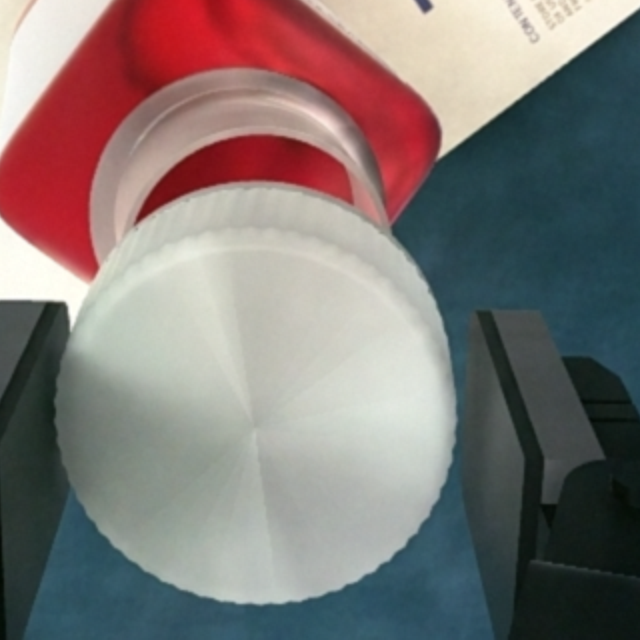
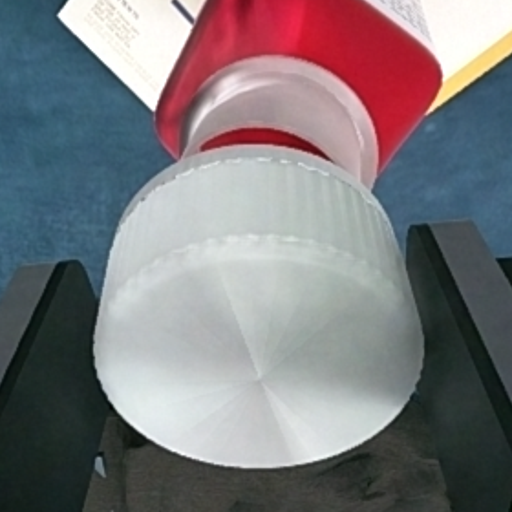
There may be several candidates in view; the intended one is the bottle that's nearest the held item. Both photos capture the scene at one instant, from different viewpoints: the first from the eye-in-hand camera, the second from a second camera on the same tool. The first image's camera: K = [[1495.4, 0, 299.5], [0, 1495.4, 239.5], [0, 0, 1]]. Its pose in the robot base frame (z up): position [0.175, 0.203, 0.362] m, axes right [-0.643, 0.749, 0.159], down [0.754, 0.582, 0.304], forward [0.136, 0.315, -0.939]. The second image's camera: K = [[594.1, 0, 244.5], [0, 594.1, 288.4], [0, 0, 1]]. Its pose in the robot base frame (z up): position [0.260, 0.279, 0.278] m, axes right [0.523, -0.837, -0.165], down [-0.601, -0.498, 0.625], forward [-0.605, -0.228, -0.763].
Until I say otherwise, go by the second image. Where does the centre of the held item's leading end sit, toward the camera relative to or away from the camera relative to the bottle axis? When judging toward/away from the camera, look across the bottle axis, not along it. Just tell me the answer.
Toward

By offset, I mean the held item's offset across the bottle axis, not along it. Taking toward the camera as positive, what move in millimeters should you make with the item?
-4.5 mm

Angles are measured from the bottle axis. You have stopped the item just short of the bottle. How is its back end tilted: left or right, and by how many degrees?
Right, 10°

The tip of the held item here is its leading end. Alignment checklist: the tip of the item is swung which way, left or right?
left
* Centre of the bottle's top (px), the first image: x=258, y=261
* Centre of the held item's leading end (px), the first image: x=262, y=361
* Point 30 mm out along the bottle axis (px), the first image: x=296, y=352
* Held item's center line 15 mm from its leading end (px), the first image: x=257, y=414
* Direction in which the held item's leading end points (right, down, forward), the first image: [0.01, -0.28, 0.96]
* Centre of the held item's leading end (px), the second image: x=255, y=274
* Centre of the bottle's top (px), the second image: x=262, y=214
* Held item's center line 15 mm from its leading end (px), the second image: x=257, y=348
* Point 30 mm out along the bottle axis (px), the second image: x=232, y=327
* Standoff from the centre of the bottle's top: 22.8 mm
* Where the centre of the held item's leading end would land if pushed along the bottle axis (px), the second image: x=275, y=194
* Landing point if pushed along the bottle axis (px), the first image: x=237, y=291

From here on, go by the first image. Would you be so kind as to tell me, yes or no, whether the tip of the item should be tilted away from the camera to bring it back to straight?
No

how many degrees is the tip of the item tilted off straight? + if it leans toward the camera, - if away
-5°

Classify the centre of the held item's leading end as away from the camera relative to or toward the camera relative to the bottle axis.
Away

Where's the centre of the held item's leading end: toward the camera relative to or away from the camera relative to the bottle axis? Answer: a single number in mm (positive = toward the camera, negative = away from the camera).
-2.7
